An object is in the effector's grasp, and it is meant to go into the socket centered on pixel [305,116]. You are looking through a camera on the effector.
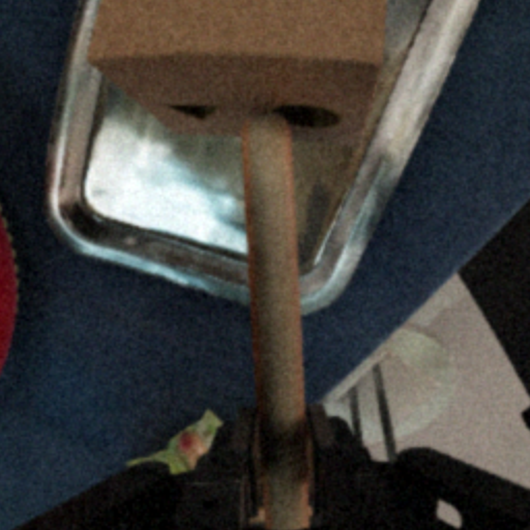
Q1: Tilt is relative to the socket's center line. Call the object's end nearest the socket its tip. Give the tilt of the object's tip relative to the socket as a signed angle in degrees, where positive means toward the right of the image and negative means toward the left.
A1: -10°
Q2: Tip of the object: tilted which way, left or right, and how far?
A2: 10° to the left
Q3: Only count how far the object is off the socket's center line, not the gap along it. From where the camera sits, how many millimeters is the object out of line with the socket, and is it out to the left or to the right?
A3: 13 mm, to the left
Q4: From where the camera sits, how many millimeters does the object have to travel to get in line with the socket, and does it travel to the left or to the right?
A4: 13 mm, to the right
